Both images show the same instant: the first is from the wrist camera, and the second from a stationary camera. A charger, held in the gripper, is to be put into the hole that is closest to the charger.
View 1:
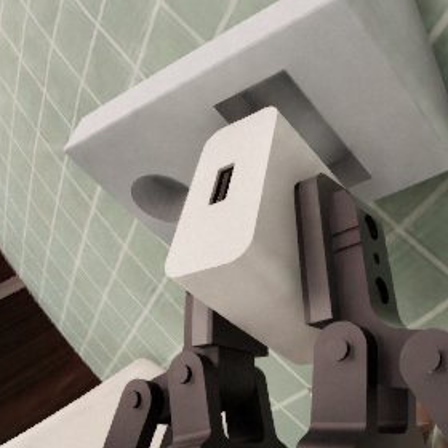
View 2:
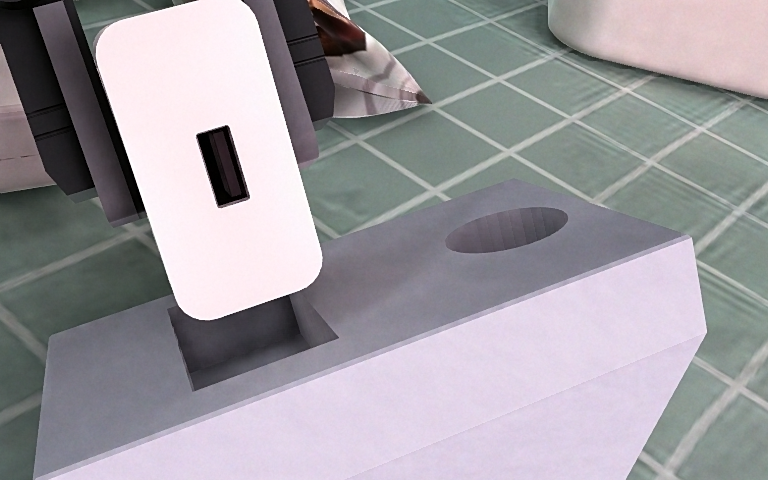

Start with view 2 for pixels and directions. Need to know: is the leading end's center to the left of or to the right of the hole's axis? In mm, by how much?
2 mm right
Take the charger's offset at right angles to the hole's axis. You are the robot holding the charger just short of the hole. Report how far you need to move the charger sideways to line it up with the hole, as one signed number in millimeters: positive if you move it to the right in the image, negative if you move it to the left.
-2 mm
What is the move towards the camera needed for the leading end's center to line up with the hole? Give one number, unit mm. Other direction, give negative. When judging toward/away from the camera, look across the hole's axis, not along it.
3
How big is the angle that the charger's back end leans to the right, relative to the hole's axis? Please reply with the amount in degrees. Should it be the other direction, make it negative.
0.5
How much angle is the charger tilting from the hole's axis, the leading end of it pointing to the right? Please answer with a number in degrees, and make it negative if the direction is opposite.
-0.5
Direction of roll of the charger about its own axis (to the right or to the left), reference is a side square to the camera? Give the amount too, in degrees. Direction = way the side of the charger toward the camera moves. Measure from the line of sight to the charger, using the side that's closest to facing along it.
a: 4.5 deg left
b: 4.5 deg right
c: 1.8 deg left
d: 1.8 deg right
b
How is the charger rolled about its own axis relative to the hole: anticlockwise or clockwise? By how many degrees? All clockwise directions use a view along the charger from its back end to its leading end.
0.0 deg
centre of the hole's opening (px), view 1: [295, 144]
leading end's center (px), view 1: [292, 174]
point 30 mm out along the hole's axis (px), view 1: [286, 219]
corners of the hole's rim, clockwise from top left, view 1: [212, 106], [284, 68], [372, 178], [305, 204]
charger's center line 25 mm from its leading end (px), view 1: [283, 240]
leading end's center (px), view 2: [236, 269]
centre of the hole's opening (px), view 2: [243, 321]
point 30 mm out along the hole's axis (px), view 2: [196, 175]
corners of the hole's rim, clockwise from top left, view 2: [166, 308], [281, 269], [339, 338], [192, 392]
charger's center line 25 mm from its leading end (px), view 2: [198, 146]
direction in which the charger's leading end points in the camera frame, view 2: [0.24, 0.93, 0.29]
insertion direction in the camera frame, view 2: [0.25, 0.93, 0.29]
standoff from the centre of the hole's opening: 10 mm
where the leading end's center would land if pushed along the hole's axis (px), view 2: [250, 314]
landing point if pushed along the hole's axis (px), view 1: [295, 152]
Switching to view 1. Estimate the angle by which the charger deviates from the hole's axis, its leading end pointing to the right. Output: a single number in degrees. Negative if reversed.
0.4
